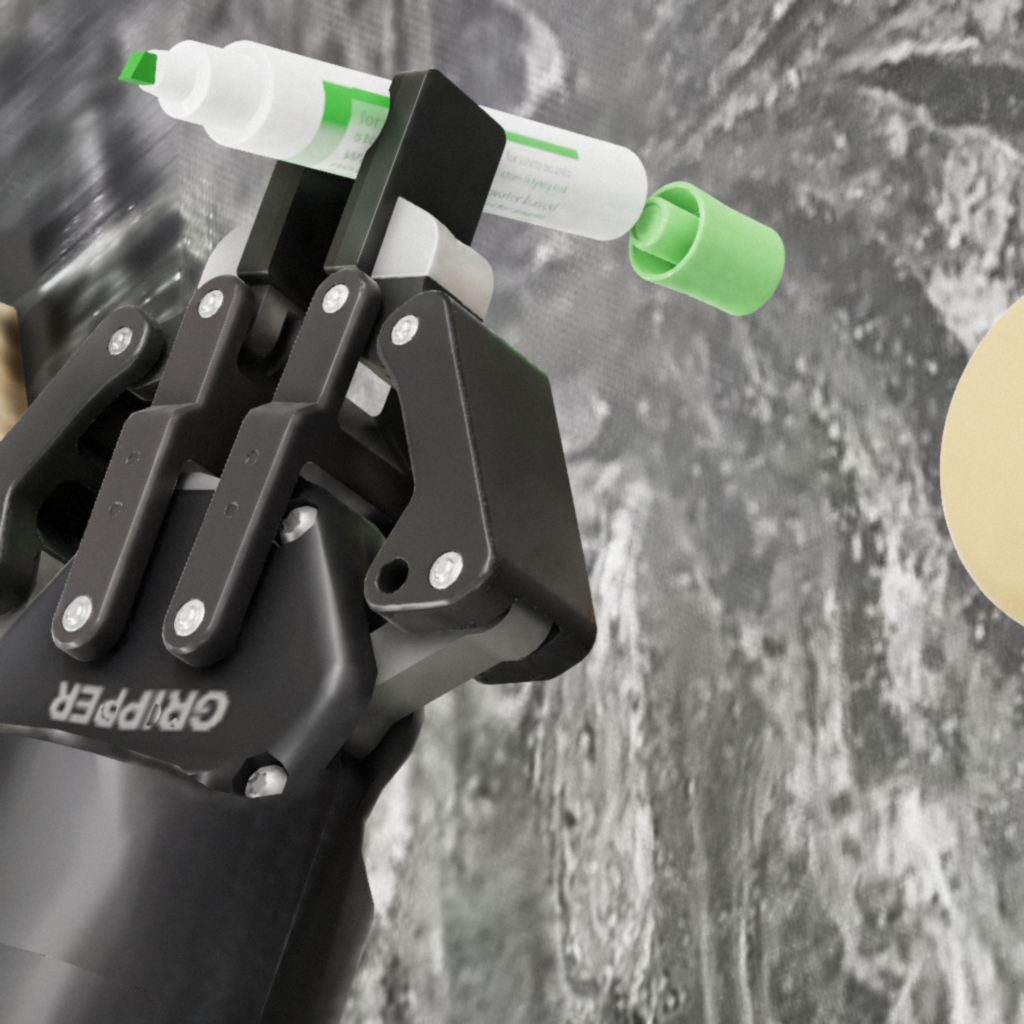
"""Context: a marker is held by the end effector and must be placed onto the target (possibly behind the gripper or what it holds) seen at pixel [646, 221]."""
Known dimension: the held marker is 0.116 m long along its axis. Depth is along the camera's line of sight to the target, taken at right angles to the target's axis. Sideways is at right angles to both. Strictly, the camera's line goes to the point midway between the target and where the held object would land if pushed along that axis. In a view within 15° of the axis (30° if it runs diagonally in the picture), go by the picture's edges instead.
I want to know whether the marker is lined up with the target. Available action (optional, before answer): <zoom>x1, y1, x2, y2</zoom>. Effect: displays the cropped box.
<zoom>470, 70, 710, 310</zoom>
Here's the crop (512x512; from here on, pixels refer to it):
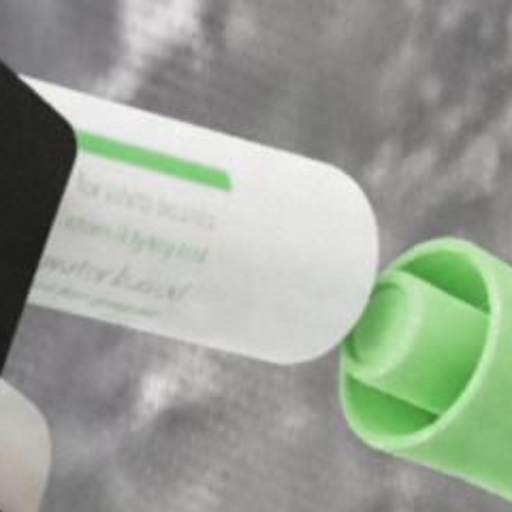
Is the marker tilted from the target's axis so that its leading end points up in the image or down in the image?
Up
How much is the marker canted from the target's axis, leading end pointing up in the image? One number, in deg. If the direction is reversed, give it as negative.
7
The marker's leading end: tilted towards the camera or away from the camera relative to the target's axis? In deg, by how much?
Away, 10 degrees
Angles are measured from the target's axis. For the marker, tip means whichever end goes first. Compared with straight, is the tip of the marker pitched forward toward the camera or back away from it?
The tip is pitched back away from the camera.
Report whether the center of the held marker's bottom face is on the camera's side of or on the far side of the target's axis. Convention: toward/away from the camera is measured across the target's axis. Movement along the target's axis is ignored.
Far side
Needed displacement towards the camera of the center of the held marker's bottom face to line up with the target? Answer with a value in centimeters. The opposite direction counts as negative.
0.67
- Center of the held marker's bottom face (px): [303, 264]
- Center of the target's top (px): [377, 323]
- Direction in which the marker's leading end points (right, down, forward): [0.66, 0.10, 0.74]
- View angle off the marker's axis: 41 degrees
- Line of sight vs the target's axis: 51 degrees
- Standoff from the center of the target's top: 0.43 cm
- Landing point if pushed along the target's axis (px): [340, 281]
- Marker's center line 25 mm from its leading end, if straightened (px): [84, 161]
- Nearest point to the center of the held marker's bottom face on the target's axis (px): [340, 306]
